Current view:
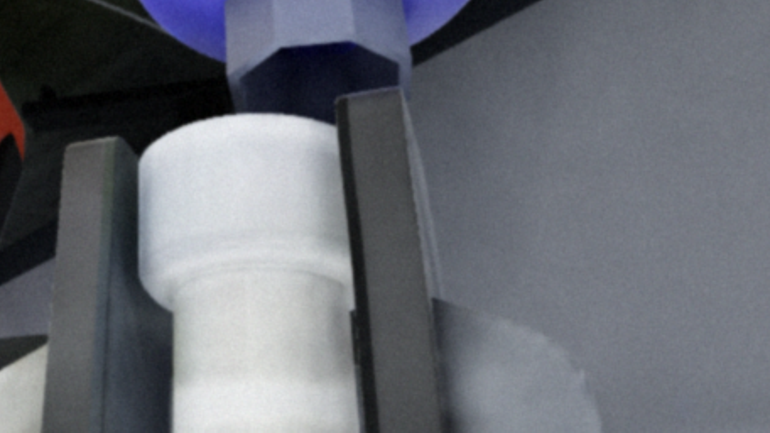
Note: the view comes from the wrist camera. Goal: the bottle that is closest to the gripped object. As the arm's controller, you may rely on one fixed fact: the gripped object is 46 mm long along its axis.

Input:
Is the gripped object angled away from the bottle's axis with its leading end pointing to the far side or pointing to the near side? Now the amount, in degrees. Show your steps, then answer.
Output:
Leading end at (254, 170)
30 mm back along its center line: (265, 424)
If it were straight, that would be at (265, 421)
The difference has a component of 2.7 px to the far side
At about 2.55 px/mm, that's 2.7 / 2.55 = 1.1 mm
Its rear end leans asin(1.1 / 30) = 2° that way, so its leading end points to the near side
Answer: near side, 2°
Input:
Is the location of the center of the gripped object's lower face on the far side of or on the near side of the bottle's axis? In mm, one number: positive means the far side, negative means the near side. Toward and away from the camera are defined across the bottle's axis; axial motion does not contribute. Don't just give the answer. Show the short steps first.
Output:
Leading end at (254, 170), bottle at (319, 89)
Gap along the axis ≈ 8.6 mm
Pushed straight on, it lands at (252, 111)
Its miss has a component of 18.4 px to the far side
Scale that way ≈ 4.29 px/mm
Offset = 18.4 / 4.29 = 4.3 mm
Answer: 4.3
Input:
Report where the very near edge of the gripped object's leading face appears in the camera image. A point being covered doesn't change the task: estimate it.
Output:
(246, 111)
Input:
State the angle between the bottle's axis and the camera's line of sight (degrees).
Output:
57°
